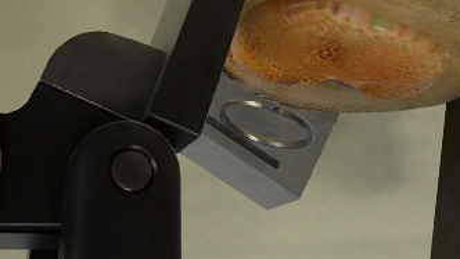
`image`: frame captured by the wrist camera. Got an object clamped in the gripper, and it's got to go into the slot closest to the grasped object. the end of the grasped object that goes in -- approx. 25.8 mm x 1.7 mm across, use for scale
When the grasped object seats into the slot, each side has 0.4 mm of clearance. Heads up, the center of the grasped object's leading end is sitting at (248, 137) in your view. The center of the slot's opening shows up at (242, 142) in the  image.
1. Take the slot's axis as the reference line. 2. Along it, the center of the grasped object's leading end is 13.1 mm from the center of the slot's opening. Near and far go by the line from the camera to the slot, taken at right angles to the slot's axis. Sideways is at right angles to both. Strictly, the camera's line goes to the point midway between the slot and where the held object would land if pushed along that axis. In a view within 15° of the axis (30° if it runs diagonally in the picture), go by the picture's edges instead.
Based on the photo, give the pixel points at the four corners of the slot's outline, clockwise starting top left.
(207, 113), (281, 163), (277, 170), (203, 120)
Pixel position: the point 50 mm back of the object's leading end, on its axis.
(332, 79)
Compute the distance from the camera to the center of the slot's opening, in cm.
19.9 cm
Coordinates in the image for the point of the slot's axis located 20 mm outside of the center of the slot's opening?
(268, 126)
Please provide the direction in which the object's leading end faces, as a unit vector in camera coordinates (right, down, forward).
[-0.36, 0.40, 0.84]
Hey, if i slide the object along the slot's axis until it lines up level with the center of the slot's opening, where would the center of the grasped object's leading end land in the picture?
(232, 146)
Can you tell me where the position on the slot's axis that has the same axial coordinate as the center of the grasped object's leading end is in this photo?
(259, 132)
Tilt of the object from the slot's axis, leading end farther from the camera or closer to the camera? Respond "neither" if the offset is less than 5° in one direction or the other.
neither
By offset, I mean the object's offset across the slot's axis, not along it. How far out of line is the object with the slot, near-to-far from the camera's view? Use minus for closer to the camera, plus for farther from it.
-4 mm
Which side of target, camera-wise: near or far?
Near.
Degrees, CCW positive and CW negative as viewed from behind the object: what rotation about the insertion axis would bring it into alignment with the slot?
-11°
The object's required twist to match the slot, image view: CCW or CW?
CW
